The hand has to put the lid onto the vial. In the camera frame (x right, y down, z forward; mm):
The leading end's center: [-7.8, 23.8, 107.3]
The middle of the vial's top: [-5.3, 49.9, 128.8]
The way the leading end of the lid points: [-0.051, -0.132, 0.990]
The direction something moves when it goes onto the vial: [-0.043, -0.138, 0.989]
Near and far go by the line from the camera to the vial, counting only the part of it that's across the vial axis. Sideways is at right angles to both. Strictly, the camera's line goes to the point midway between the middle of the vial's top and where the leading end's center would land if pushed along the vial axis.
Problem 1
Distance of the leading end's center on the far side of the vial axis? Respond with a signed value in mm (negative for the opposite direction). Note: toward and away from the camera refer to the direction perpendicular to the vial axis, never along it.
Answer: -28.8
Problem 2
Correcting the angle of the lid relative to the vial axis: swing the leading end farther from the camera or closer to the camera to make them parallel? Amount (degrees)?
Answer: 0°
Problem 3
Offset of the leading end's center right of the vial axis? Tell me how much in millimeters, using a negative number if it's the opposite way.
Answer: -4.2
